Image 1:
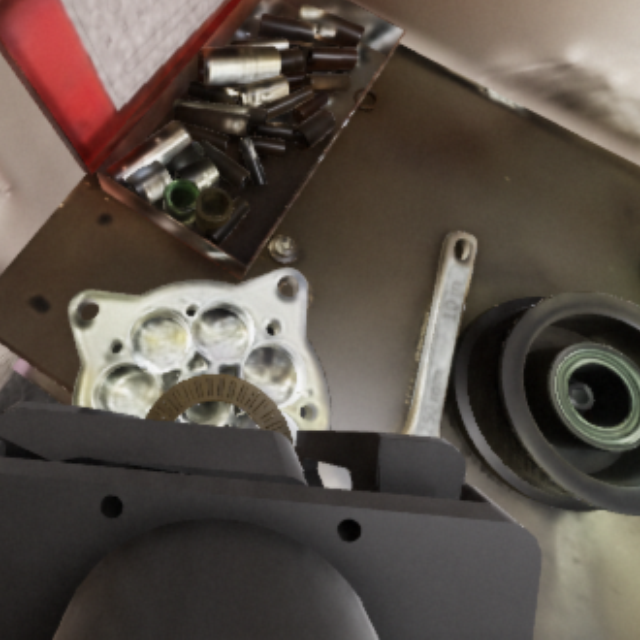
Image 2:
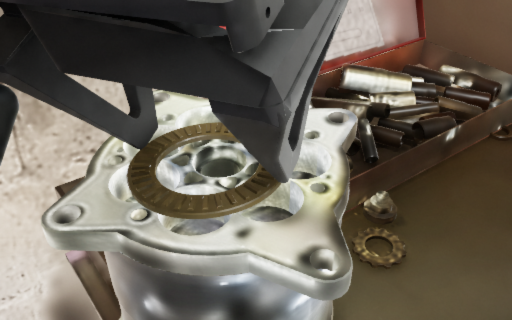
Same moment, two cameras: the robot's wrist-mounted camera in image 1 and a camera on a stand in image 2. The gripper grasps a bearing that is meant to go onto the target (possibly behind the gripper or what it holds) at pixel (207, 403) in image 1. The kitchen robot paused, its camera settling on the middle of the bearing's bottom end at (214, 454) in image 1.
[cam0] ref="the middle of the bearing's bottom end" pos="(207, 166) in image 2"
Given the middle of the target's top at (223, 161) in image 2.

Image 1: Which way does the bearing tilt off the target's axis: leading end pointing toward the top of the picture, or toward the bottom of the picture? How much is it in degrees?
0°
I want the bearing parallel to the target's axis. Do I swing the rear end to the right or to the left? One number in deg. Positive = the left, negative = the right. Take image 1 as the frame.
-4
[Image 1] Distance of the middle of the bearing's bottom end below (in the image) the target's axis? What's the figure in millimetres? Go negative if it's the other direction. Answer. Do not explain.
20.7
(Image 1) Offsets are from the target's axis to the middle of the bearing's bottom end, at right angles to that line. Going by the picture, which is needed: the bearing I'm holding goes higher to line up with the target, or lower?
higher
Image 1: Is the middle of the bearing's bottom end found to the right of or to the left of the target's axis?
right
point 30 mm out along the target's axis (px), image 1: (212, 402)
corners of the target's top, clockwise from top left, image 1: (64, 292), (312, 263), (369, 529), (78, 574)
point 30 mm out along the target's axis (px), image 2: (221, 103)
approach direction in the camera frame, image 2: [0.00, 0.81, 0.58]
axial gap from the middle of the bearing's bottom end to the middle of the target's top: 11.6 mm
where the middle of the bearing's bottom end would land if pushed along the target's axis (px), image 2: (209, 188)
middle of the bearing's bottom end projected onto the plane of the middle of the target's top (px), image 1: (212, 451)
